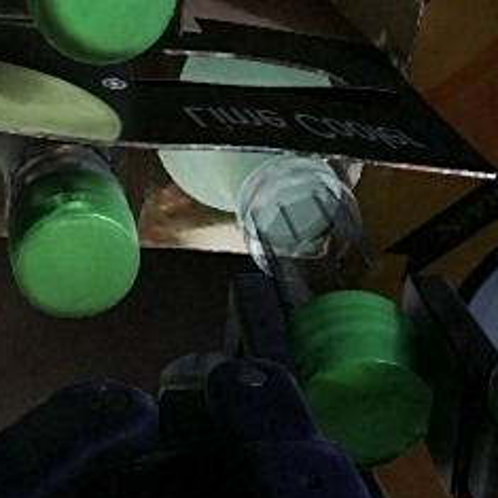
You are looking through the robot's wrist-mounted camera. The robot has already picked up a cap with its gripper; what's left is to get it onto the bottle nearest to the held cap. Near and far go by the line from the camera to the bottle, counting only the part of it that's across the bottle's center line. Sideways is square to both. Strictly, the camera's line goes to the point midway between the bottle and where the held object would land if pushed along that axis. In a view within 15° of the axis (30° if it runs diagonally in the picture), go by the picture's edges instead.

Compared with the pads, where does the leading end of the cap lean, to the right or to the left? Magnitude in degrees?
1° left
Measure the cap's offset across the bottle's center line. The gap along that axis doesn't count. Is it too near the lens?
Yes
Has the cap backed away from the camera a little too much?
No
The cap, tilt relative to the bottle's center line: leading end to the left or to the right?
Right
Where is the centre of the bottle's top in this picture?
(325, 269)
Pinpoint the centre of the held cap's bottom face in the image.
(340, 346)
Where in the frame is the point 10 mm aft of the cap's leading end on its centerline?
(350, 386)
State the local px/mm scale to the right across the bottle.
5.0
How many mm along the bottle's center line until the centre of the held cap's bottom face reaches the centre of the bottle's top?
30.6 mm
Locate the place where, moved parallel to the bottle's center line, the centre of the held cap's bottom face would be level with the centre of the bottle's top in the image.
(292, 250)
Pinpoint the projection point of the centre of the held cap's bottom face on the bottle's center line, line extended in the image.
(378, 365)
